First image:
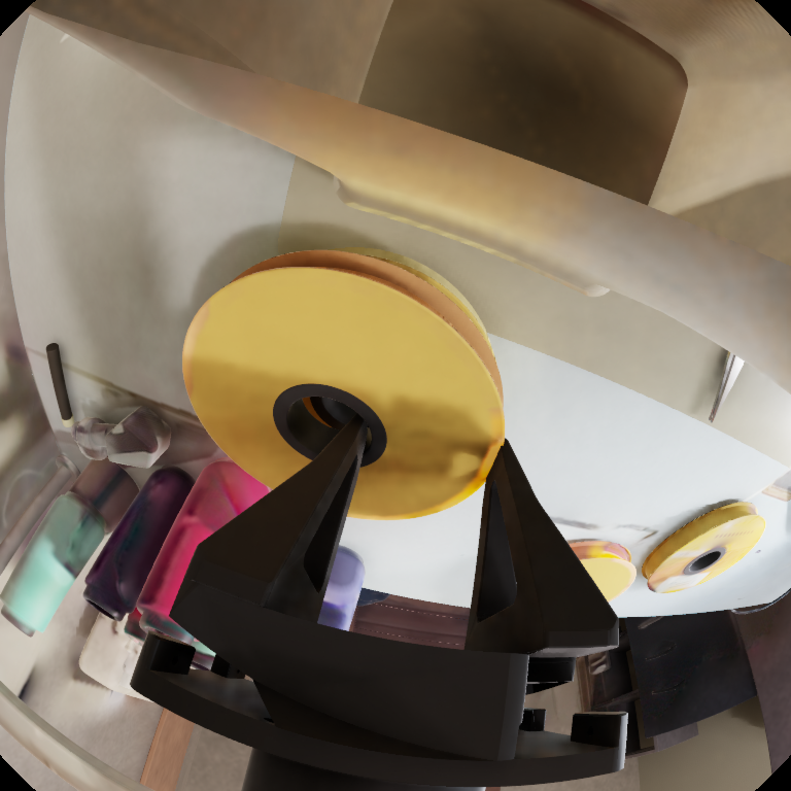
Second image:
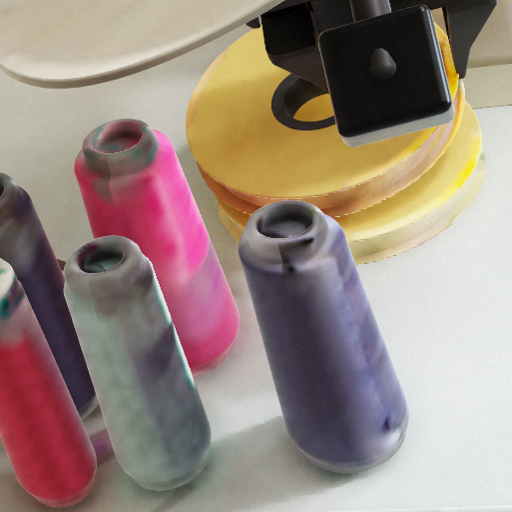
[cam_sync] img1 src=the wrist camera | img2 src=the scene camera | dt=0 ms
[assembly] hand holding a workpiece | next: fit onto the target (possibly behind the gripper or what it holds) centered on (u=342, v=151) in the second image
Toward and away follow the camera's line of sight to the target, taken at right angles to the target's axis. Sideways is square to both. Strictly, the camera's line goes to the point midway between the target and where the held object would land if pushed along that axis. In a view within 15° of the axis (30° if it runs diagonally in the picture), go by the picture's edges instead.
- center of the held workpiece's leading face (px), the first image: [340, 402]
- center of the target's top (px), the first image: [355, 398]
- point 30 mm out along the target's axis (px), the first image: [340, 445]
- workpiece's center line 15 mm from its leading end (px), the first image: [328, 430]
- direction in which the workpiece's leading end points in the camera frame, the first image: [0.18, -0.65, 0.74]
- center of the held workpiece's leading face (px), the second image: [327, 119]
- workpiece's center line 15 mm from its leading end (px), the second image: [319, 96]
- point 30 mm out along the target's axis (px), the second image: [329, 98]
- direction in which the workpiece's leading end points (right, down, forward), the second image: [0.36, 0.59, 0.72]
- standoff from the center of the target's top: 14.0 mm
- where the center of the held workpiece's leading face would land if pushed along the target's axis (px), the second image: [332, 144]
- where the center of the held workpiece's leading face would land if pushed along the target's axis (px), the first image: [348, 383]
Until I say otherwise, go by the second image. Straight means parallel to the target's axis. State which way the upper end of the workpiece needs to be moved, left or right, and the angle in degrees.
Right, 4 degrees
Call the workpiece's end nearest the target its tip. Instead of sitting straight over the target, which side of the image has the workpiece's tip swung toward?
Right
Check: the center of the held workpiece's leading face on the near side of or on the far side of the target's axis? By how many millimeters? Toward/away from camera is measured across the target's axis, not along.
far side, 7.1 mm
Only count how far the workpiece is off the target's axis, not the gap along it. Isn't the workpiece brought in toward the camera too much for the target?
No
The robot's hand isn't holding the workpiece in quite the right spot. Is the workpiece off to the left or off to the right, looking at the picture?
It's off to the left.
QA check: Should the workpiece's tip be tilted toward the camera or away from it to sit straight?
The tip should be tilted 7° toward the camera.
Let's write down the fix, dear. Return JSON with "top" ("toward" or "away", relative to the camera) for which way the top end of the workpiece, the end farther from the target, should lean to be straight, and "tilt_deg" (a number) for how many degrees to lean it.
{"top": "away", "tilt_deg": 7}
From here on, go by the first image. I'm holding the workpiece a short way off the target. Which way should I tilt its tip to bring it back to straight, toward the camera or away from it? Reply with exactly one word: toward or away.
away
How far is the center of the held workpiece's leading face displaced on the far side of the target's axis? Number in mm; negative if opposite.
-5.8
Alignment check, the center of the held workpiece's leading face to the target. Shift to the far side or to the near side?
far side
